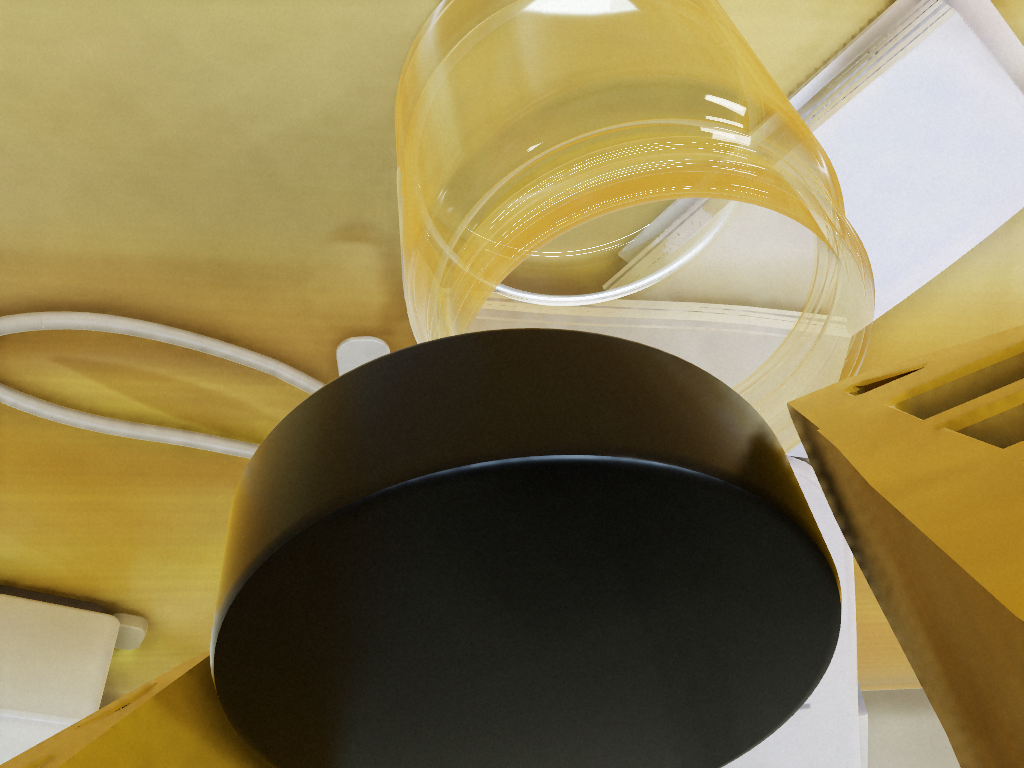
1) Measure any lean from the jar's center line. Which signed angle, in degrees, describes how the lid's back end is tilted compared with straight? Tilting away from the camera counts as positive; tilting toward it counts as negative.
-3°

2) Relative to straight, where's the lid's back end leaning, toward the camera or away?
It's leaning toward the camera.

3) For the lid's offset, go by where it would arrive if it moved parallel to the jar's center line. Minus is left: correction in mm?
17 mm
